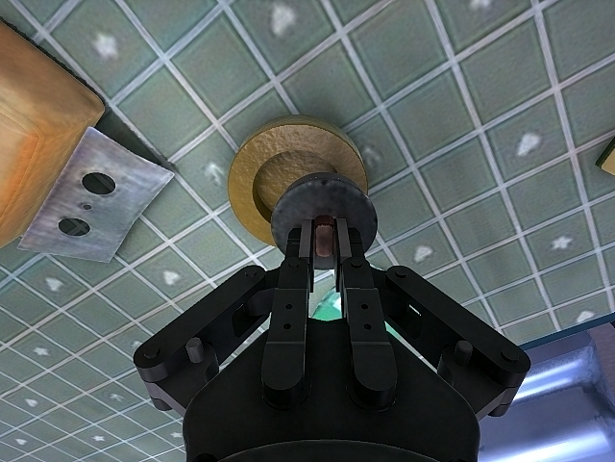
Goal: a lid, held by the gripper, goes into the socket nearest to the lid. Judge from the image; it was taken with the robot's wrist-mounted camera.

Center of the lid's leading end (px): [323, 213]
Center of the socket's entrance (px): [297, 194]
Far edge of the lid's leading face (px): [321, 250]
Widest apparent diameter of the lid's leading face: 90 px
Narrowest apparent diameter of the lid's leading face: 79 px
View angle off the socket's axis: 27°
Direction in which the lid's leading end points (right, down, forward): [0.02, -0.54, 0.84]
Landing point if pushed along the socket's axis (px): [322, 193]
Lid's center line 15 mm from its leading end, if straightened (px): [324, 226]
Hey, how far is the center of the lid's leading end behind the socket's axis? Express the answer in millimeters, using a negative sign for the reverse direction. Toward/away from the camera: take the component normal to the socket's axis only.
-0.7
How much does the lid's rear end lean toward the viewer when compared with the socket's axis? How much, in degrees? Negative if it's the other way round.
0
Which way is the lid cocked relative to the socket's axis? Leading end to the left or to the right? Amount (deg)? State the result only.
0°
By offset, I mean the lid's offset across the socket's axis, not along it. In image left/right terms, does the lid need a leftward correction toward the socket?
Yes
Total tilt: 0°
